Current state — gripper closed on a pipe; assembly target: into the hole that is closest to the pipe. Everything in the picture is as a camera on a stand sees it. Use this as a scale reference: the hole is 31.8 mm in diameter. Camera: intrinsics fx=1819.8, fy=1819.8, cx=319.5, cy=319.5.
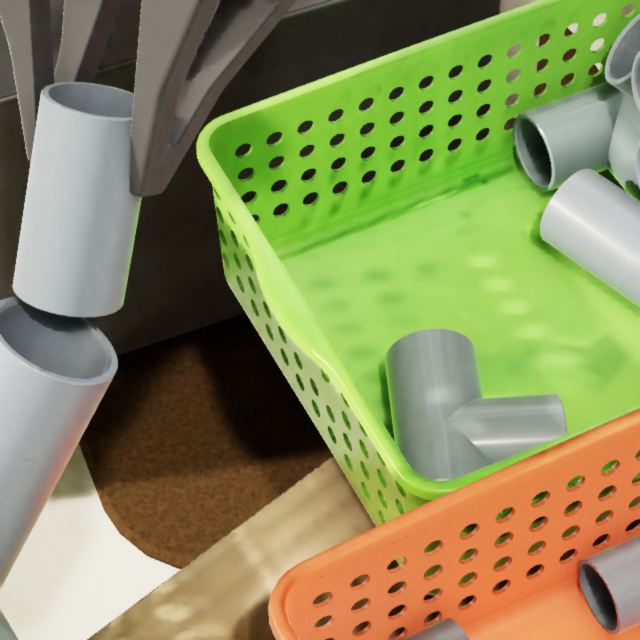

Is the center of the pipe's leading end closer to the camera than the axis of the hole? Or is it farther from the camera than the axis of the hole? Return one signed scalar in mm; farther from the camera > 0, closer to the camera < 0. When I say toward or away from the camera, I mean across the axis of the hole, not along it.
12.8
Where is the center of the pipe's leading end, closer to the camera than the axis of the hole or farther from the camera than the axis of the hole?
farther
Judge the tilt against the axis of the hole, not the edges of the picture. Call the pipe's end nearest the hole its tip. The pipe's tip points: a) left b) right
b
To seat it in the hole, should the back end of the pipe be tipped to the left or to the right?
right
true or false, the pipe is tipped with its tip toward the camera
true
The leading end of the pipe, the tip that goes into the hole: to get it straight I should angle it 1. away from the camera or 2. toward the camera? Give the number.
1
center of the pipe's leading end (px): (68, 294)
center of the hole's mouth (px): (54, 338)
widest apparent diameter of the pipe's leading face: 112 px
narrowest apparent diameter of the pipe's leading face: 43 px
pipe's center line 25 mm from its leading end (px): (81, 210)
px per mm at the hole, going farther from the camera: 1.9
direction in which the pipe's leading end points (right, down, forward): [-0.20, 0.91, 0.38]
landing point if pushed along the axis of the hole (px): (58, 314)
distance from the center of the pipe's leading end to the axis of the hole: 13.0 mm
